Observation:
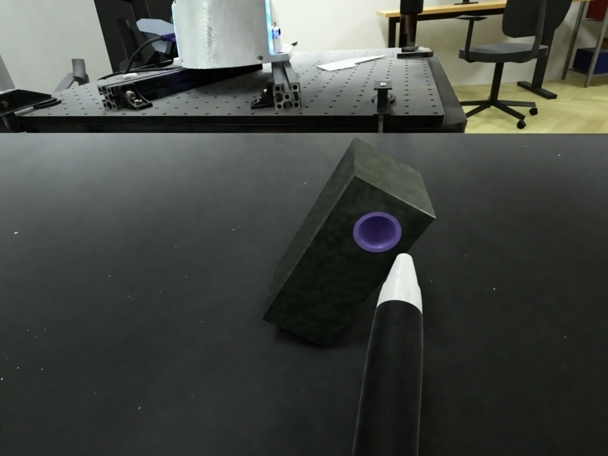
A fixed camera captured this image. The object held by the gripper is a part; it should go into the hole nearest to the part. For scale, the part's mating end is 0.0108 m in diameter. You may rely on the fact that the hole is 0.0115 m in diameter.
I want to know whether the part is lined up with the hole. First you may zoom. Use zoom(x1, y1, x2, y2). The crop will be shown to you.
zoom(280, 190, 490, 400)
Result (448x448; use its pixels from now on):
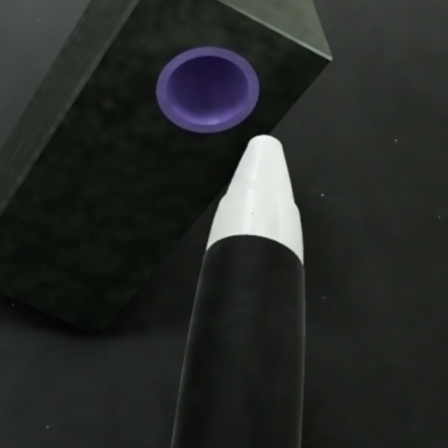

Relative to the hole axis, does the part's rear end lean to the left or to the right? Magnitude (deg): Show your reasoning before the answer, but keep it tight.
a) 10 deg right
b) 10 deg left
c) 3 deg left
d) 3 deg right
Leading end at (265,145)
30 mm back along its center line: (243,360)
If it were straight, that would be at (299,336)
The difference has a component of 58.6 px to the left
At about 10.84 px/mm, that's 58.6 / 10.84 = 5.4 mm
Its rear end leans asin(5.4 / 30) = 10° that way, so its leading end points to the right
So: b

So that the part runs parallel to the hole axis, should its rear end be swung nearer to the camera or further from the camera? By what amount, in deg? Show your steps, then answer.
If it were straight, the part would be seen about 36° from end-on
It's seen about 44° from end-on
Its rear end leans 44 - 36 = 8° further from the camera, so its leading end points nearer to the camera
So: 8 deg nearer

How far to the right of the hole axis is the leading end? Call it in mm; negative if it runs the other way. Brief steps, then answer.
Leading end at (265,145), hole at (207,91)
Gap along the axis ≈ 14.4 mm
Pushed straight in, it lands at (254,84)
Its miss has a component of 47.7 px to the right
Scale that way ≈ 7.28 px/mm
Offset = 47.7 / 7.28 = 6.6 mm
So: 6.6

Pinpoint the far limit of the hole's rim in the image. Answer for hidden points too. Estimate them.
(212,124)

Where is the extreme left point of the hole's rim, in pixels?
(166,96)

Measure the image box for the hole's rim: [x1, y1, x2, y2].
[166, 55, 249, 124]

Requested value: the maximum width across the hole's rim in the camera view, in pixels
83

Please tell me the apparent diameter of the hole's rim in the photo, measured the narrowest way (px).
69

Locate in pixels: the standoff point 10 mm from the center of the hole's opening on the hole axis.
(210,131)

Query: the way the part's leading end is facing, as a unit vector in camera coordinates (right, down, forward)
[0.26, -0.64, 0.72]
